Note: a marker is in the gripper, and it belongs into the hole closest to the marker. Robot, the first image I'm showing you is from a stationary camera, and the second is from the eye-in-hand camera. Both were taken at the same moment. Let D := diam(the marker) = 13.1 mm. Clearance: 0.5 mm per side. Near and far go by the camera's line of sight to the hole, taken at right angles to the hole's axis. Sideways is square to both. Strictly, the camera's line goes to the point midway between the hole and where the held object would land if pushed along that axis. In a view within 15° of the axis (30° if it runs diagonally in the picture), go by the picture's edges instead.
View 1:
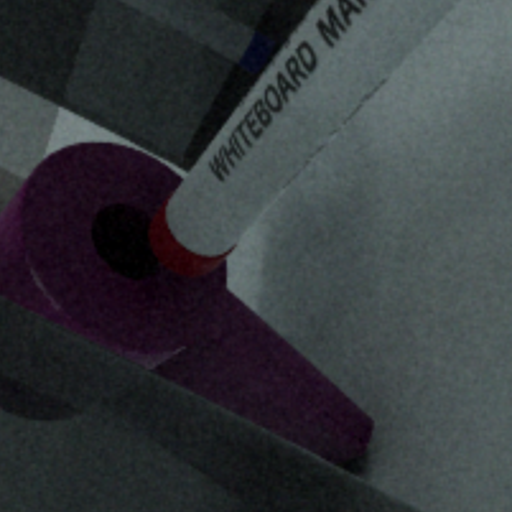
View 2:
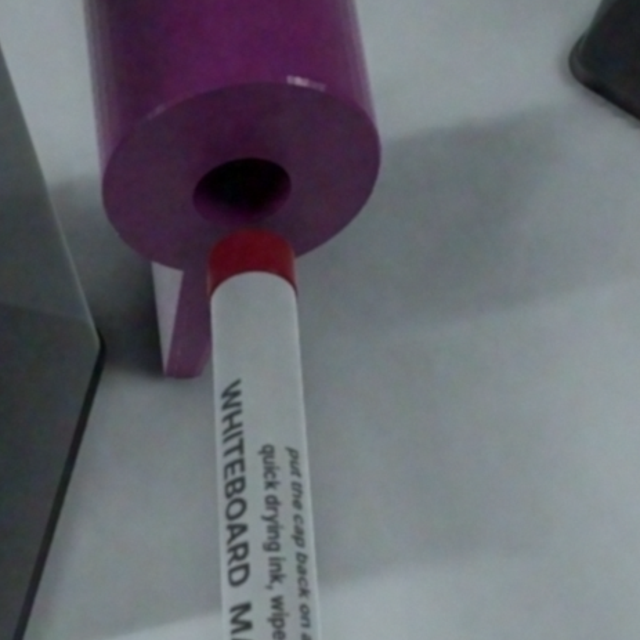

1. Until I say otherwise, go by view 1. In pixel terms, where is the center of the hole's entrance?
(129, 240)

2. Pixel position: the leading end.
(185, 241)

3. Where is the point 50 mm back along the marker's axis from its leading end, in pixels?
(337, 59)

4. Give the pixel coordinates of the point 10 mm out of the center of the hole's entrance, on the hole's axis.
(160, 212)

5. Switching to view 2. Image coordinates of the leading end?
(250, 261)

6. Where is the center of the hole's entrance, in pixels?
(241, 194)

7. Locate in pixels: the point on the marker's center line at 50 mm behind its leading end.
(268, 574)

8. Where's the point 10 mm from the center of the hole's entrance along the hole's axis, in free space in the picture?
(250, 257)

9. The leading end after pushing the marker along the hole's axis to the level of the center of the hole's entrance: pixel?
(246, 225)

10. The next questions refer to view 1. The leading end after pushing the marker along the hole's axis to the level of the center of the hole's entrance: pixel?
(166, 257)

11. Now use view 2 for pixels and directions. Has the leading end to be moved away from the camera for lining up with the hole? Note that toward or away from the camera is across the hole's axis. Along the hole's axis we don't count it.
no

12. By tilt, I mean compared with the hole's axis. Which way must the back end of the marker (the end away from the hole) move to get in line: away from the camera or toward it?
Away from the camera

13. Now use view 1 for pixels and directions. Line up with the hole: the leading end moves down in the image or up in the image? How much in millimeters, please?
up, 6.1 mm

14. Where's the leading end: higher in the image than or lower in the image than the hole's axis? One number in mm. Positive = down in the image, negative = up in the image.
+6.1
